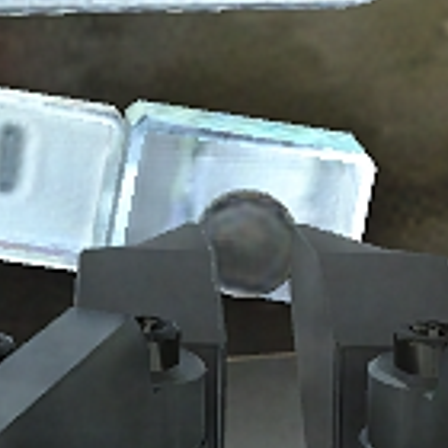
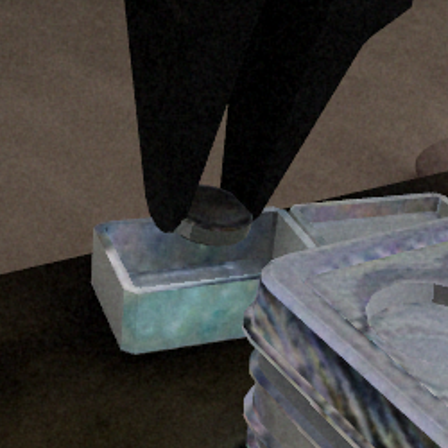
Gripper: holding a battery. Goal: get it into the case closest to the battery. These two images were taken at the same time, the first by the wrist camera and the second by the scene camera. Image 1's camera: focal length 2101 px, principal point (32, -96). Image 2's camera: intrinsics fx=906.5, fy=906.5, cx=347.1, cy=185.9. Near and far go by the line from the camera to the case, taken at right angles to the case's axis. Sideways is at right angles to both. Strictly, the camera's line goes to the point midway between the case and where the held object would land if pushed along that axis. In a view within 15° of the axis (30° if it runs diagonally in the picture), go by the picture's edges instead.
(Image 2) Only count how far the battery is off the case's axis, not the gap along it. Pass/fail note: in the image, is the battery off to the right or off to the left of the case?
Off to the left
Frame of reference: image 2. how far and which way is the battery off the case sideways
1.4 mm left
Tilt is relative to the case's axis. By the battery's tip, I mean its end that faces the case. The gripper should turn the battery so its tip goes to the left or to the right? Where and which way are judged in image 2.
So the tip goes to the right.
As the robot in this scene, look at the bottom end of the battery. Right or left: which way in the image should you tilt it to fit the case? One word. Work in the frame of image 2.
right
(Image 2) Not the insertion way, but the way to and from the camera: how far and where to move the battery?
1.8 mm closer to the camera
